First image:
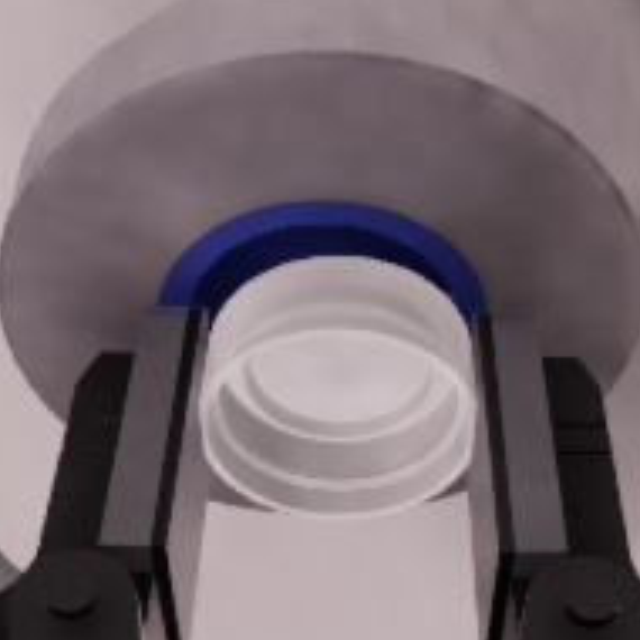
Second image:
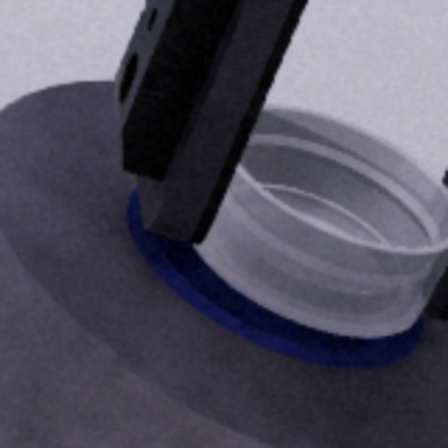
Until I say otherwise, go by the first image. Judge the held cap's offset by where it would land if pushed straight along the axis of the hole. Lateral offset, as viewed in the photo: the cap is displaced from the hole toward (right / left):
Right
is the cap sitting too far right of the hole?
yes
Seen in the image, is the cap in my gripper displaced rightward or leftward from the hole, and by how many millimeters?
Rightward, 2 mm
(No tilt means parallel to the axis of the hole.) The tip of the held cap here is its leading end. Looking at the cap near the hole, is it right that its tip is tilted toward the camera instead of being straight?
No
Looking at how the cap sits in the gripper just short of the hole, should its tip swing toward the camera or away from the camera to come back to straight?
Its tip should swing 3° toward the camera.
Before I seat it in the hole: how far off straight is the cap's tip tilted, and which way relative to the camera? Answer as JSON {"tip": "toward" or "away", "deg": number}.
{"tip": "away", "deg": 3}
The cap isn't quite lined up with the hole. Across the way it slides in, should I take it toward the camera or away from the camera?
toward
